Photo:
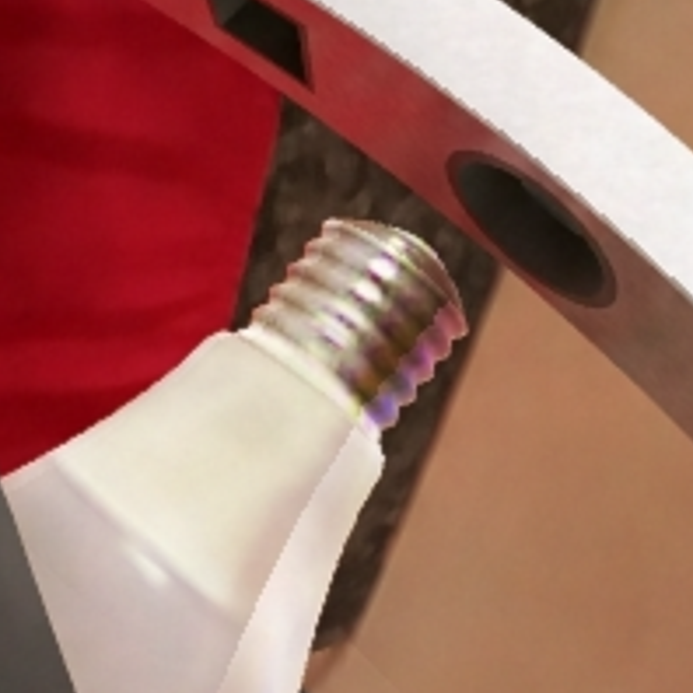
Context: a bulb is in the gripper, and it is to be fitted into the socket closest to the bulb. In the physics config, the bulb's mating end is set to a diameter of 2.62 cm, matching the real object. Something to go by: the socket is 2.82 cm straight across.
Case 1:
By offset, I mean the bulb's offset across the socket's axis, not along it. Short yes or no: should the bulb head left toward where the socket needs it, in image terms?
No
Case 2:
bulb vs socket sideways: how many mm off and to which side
10 mm, left
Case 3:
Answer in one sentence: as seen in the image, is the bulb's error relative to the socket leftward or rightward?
Its error is leftward.
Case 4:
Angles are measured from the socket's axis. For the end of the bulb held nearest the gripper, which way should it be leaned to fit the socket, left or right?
left
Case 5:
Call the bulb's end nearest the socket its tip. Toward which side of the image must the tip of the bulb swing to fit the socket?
Right
